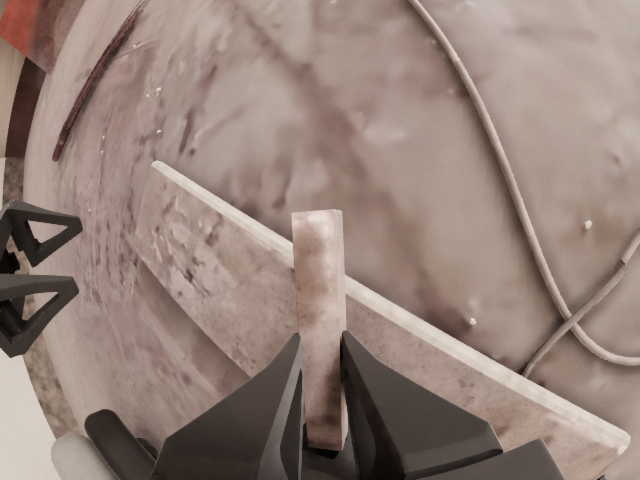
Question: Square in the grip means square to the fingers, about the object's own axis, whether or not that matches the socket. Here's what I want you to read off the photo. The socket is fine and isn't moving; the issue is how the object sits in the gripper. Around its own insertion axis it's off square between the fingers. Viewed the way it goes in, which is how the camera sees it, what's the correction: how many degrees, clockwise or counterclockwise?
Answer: 15 degrees counterclockwise

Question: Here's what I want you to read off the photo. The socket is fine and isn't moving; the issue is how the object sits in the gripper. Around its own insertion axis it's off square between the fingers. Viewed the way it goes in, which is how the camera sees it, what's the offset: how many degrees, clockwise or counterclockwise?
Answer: 15 degrees clockwise

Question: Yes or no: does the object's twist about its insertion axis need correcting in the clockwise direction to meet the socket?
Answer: Yes

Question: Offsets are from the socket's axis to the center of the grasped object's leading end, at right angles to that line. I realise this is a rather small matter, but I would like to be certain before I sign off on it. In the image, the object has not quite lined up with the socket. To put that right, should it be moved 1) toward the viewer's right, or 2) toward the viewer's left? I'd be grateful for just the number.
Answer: 2
